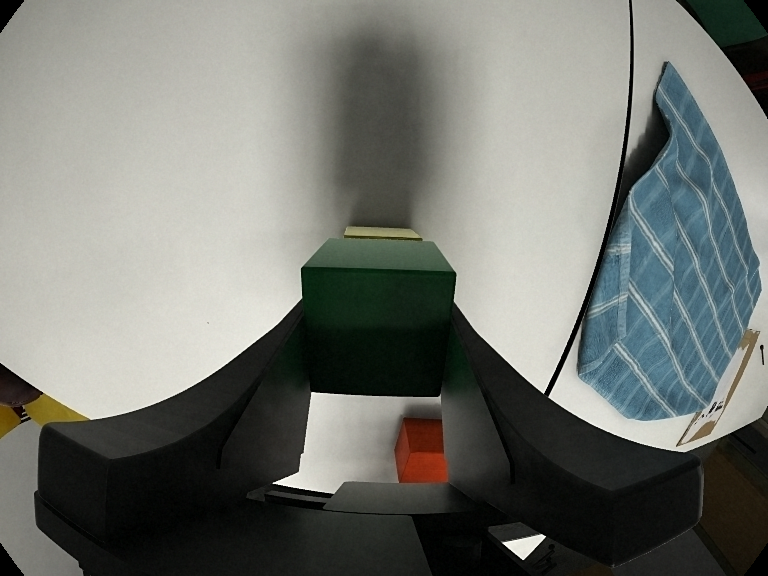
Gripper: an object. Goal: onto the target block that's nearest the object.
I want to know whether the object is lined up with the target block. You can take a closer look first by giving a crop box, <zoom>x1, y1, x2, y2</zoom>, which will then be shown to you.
<zoom>270, 190, 460, 380</zoom>
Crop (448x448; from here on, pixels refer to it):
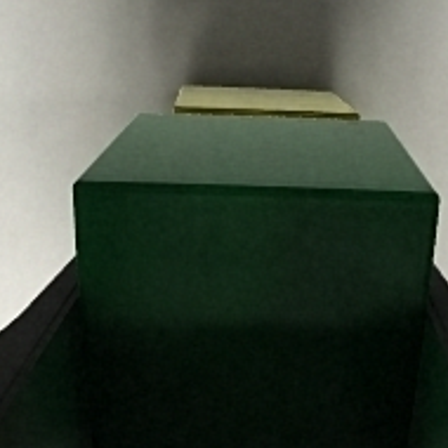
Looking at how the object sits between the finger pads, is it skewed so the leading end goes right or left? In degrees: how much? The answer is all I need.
0.8° left
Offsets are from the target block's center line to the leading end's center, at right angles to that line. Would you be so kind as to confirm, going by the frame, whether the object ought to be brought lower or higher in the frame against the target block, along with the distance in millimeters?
Lower, 6 mm
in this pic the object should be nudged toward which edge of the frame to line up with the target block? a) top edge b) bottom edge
b
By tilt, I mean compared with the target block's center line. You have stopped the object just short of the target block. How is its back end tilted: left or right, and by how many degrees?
Left, 4.5°
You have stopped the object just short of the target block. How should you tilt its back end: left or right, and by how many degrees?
Right, 4.5°
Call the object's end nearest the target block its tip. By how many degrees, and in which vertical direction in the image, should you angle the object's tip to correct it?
2.2° down
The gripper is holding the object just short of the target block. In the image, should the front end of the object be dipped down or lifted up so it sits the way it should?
down
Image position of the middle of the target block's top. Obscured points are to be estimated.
(263,201)
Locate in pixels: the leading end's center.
(258,235)
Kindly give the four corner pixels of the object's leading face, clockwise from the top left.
(135,112), (388,120), (368,345), (141,337)
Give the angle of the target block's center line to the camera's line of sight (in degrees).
15.7
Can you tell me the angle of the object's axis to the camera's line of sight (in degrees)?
20.2
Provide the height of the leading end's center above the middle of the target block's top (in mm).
49
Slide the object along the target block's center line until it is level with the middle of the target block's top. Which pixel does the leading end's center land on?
(247,179)
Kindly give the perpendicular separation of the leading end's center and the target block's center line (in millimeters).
8
